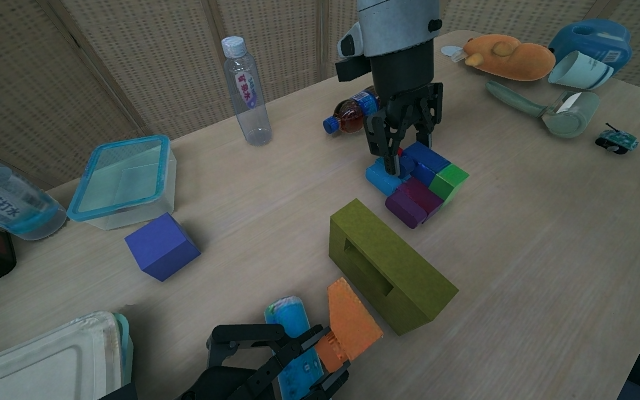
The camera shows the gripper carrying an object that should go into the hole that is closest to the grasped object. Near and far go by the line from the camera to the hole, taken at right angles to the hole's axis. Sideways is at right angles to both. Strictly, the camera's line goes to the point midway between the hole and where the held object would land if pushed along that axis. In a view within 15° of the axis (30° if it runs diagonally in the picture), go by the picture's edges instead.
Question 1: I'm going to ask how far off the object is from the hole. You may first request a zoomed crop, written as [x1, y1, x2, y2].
[310, 210, 460, 360]
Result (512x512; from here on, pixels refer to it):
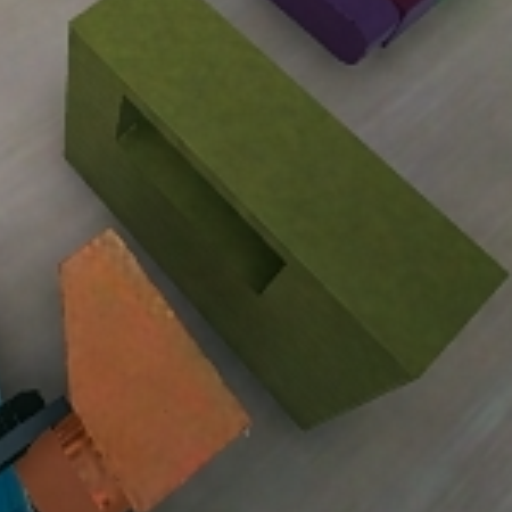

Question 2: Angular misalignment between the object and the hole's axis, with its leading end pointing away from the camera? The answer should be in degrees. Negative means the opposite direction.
-7

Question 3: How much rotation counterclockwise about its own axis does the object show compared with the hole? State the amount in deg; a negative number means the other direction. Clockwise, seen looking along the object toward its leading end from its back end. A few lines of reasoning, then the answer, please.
Across its leading end, its midline runs from [109, 233] to [243, 419]
Matched to the hole, that would run from [109, 235] to [245, 419]
So it's rolled about 6° clockwise
=> -6

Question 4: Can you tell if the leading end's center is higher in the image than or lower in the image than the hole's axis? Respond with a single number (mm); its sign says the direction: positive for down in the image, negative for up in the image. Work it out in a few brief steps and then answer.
Leading end at [173, 322], hole at [190, 194]
Gap along the axis ≈ 26.6 mm
Pushed straight in, it lands at [236, 263]
Its miss has a component of 81.4 px down in the image
Scale that way ≈ 3.53 px/mm
Offset = 81.4 / 3.53 = 23.1 mm
=> 23.1
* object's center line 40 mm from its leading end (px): [62, 411]
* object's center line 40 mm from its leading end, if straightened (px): [68, 419]
